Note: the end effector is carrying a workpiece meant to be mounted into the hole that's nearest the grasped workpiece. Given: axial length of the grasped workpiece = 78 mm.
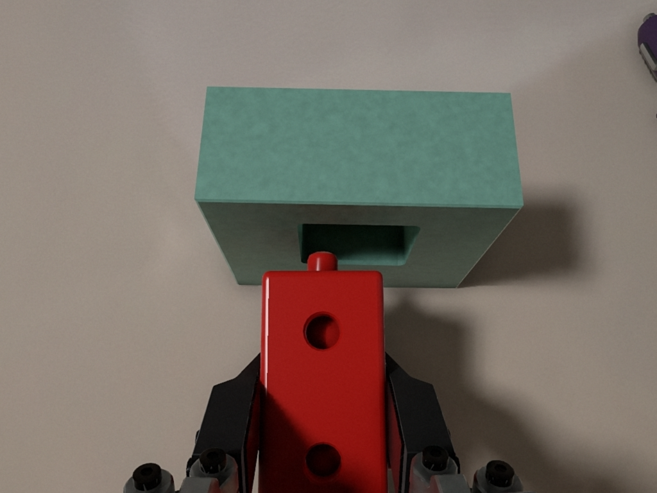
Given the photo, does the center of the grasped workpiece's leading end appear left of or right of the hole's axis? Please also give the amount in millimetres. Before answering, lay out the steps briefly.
Leading end at (322, 252), hole at (355, 246)
Gap along the axis ≈ 3.6 mm
Pushed straight in, it lands at (322, 242)
Its miss has a component of 33.0 px left
Scale that way ≈ 3.08 px/mm
Offset = 33.0 / 3.08 = 10.7 mm
Final answer: 10.7 mm left
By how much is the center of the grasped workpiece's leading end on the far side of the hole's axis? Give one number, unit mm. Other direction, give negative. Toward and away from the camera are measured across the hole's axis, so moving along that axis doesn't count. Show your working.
Leading end at (322, 252), hole at (355, 246)
Gap along the axis ≈ 3.6 mm
Pushed straight in, it lands at (322, 242)
Its miss has a component of 3.7 px toward the camera
Scale that way ≈ 1.09 px/mm
Offset = 3.7 / 1.09 = 3.4 mm
Final answer: -3.4
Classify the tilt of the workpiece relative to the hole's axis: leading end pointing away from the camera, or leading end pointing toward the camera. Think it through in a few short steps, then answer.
If it were straight, the workpiece would be seen about 70° from end-on
It's seen about 79° from end-on
Its back end leans 79 - 70 = 9° away from the camera, so its leading end points toward the camera
Final answer: Toward
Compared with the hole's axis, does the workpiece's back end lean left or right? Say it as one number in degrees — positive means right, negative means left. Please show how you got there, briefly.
Leading end at (322, 252)
50 mm back along its center line: (323, 415)
If it were straight, that would be at (318, 416)
The difference has a component of 3.4 px right
At about 3.39 px/mm, that's 3.4 / 3.39 = 1.0 mm
Its back end leans asin(1.0 / 50) = 1° that way, so its leading end points left
Final answer: 1
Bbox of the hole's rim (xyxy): [296, 223, 421, 265]
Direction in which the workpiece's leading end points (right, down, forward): [0.00, -0.98, 0.20]
